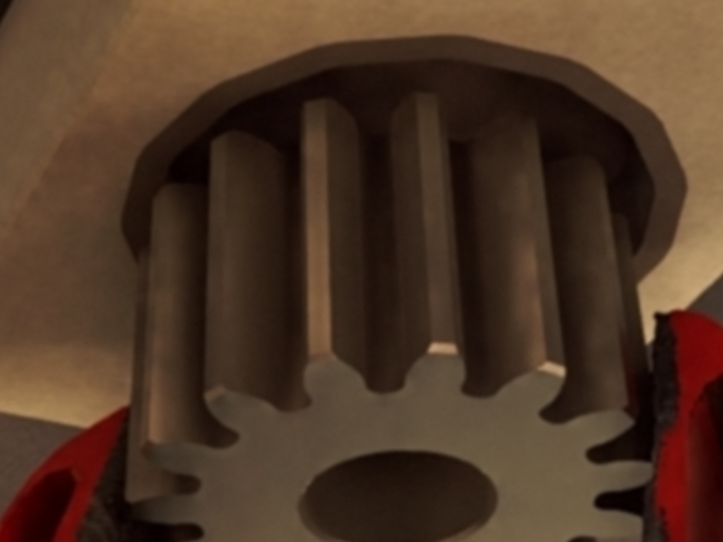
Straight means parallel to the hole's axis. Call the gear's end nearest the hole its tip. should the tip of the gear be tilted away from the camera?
no
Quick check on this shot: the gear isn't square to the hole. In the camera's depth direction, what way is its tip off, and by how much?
Away from the camera, 3°
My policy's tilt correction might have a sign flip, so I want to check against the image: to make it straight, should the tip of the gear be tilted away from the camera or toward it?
The tip should be tilted toward the camera.
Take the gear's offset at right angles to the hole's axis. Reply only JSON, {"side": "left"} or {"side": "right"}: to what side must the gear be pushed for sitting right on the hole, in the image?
{"side": "right"}
